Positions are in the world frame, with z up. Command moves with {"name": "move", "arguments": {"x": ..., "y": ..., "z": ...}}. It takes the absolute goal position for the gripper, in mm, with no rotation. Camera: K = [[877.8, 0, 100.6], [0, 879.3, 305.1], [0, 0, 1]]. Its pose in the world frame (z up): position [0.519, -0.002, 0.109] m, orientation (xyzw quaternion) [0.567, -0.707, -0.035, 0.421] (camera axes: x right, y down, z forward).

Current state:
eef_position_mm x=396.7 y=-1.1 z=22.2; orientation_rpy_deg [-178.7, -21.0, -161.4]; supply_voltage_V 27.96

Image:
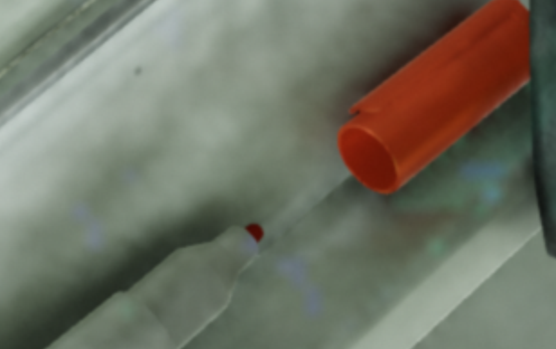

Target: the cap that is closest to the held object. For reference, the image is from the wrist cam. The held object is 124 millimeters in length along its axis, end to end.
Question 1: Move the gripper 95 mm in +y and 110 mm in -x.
{"name": "move", "arguments": {"x": 286.7, "y": 93.9, "z": 22.2}}
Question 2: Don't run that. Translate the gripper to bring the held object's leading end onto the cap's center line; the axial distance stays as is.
{"name": "move", "arguments": {"x": 397.0, "y": -1.0, "z": 25.4}}
